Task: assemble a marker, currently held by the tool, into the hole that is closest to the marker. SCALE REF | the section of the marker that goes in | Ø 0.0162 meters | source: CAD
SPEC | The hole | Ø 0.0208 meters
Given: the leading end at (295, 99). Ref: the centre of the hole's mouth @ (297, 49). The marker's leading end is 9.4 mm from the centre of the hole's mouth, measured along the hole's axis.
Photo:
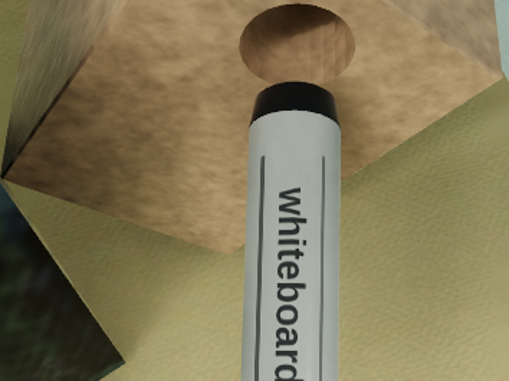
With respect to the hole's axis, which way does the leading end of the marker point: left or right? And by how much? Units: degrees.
Right, 1 degree

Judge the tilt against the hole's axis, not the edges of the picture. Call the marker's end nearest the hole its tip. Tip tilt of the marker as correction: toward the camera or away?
As correction, the tip should be tilted 9° away from the camera.

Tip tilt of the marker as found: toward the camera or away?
As found, the tip is tilted 9° toward the camera.

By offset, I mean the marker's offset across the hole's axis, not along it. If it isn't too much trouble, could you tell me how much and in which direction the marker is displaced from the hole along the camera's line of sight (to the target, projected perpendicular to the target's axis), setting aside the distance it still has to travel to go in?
1.8 mm away from the camera

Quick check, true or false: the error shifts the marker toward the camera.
False

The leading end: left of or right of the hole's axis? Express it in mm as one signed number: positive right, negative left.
-0.2
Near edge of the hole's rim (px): (297, 3)
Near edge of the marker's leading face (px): (295, 76)
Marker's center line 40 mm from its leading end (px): (290, 318)
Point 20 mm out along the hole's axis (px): (296, 143)
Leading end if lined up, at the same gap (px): (296, 92)
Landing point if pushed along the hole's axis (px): (295, 56)
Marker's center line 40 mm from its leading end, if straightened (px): (293, 307)
